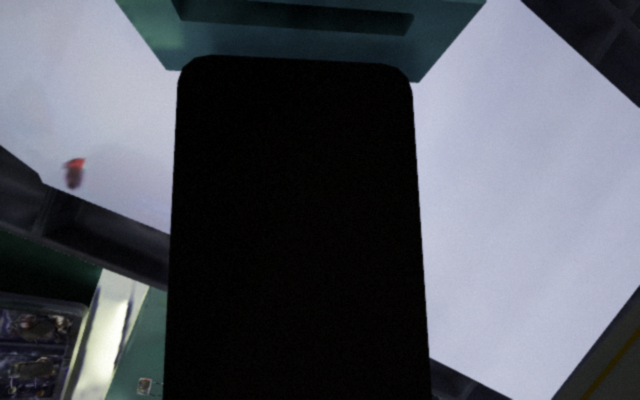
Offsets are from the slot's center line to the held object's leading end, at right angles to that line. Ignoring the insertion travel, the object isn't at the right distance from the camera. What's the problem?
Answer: It's too far from the camera.
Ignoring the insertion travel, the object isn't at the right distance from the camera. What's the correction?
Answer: Bring it closer to the camera.
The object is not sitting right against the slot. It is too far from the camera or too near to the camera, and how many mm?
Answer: Too far from the camera, by 5 mm.
